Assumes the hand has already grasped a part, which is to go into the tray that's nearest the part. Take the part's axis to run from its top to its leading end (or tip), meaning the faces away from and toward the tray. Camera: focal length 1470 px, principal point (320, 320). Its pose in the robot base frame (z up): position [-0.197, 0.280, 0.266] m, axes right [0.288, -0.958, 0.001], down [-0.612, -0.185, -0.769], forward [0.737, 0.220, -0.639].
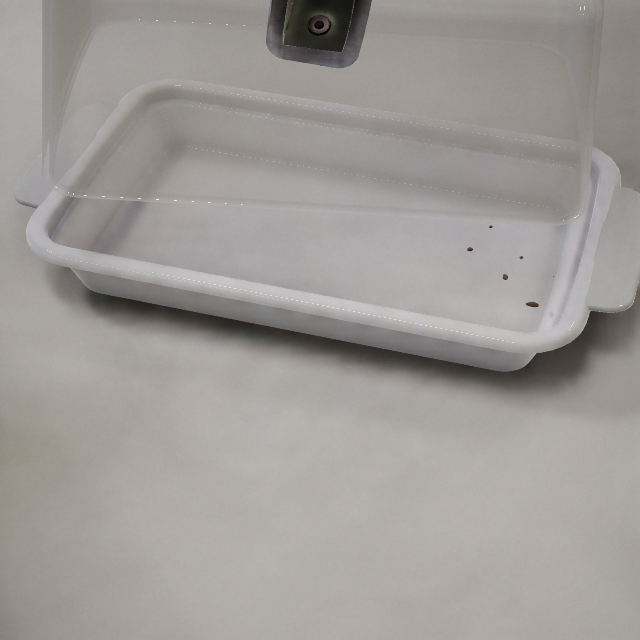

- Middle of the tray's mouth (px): (330, 194)
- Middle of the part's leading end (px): (320, 114)
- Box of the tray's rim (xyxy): [27, 79, 611, 339]
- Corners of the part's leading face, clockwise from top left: (83, 16), (574, 45), (598, 230), (26, 195)
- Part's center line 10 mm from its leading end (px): (322, 85)
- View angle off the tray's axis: 55.2°
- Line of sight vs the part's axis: 54.4°
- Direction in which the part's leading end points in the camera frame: [-0.03, 0.72, 0.69]
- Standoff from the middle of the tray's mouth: 24.8 mm
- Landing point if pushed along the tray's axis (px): (320, 187)

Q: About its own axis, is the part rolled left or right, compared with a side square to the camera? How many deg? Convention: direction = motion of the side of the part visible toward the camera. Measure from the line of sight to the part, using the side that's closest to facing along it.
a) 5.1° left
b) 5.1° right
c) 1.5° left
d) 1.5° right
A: c

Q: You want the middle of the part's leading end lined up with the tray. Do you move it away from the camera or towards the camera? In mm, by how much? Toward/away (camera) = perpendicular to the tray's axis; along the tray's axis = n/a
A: 3.3 mm towards

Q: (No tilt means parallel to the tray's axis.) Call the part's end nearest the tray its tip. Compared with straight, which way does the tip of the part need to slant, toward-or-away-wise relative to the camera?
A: Toward the camera

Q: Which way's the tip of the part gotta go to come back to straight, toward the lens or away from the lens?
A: Toward

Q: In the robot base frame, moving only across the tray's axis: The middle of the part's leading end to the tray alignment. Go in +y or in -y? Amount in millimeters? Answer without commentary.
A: 3.8 mm -y

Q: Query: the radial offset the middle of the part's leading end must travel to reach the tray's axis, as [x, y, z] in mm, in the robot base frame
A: [-2.3, -3.8, 0.0]

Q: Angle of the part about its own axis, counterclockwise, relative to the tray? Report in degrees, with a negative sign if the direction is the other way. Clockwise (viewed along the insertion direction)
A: 13.8

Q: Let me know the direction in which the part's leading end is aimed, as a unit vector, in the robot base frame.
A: [0.05, 0.05, -1.00]

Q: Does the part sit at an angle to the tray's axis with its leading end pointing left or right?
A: Left

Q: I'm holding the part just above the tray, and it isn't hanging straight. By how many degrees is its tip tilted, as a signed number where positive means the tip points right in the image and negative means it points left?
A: -1.9°

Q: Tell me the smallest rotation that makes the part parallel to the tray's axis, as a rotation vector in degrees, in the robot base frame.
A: [-3, 3, 0]
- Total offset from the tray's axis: 4.4 mm
